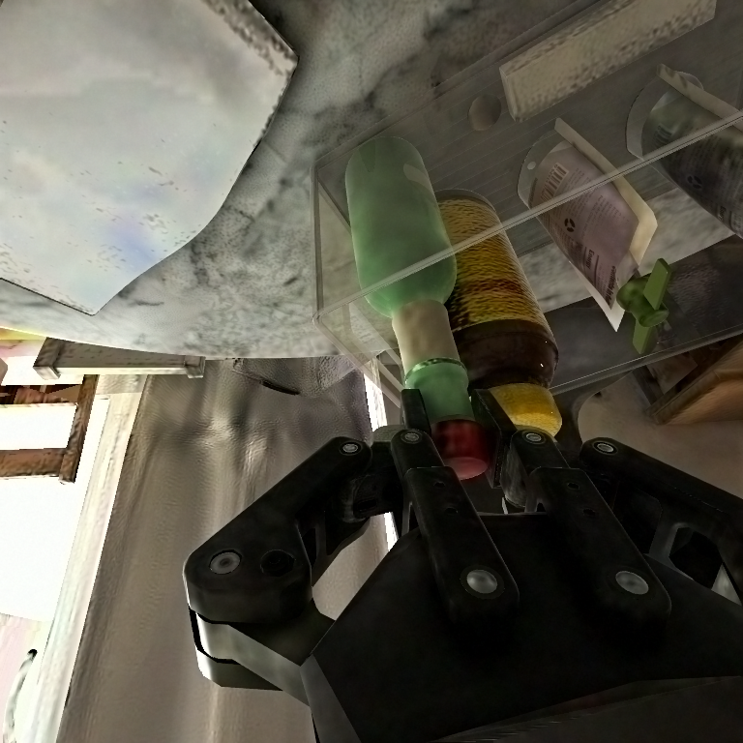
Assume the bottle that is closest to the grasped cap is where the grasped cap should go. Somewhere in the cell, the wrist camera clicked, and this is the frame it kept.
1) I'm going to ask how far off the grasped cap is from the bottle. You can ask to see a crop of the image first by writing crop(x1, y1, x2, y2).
crop(400, 370, 530, 500)
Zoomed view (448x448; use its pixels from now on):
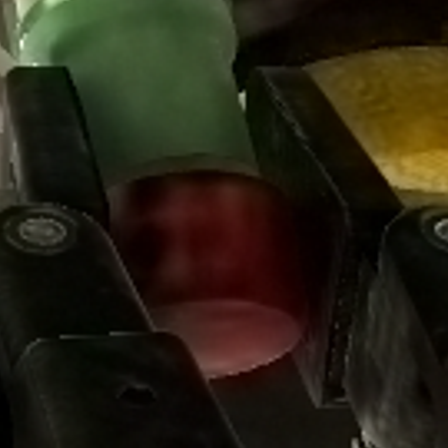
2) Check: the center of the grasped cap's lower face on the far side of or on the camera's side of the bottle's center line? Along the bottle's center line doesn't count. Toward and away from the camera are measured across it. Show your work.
Leading end at [176, 222], bottle at [166, 204]
Gap along the axis ≈ 5.7 mm
Pushed straight on, it lands at [164, 175]
Its miss has a component of 28.5 px towards the camera
Scale that way ≈ 4.09 px/mm
Offset = 28.5 / 4.09 = 7.0 mm
Final answer: Camera's side
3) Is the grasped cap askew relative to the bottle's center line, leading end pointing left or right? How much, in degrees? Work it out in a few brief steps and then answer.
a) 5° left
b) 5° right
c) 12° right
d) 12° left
Leading end at [176, 222]
10 mm back along its center line: [189, 311]
If it were straight, that would be at [198, 310]
The difference has a component of 8.9 px left
At about 9.94 px/mm, that's 8.9 / 9.94 = 0.9 mm
Its tail end leans asin(0.9 / 10) = 5° that way, so its leading end points right
Final answer: b
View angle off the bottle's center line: 64°
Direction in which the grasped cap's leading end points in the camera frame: [-0.03, -0.82, 0.58]
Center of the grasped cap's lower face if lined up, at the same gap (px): [177, 250]
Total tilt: 5°
